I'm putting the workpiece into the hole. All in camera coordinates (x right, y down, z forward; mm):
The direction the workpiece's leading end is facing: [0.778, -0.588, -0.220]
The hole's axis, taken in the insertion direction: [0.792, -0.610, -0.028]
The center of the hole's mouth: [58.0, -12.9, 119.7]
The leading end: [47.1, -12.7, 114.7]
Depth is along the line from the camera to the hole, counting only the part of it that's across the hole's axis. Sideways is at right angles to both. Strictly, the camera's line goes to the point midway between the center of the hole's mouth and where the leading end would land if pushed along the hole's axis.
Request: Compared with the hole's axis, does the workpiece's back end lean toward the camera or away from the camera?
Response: away

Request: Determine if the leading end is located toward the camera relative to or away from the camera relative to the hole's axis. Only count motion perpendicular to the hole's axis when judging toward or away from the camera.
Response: toward

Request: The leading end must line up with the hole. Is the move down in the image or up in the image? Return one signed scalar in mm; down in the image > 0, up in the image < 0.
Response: 5
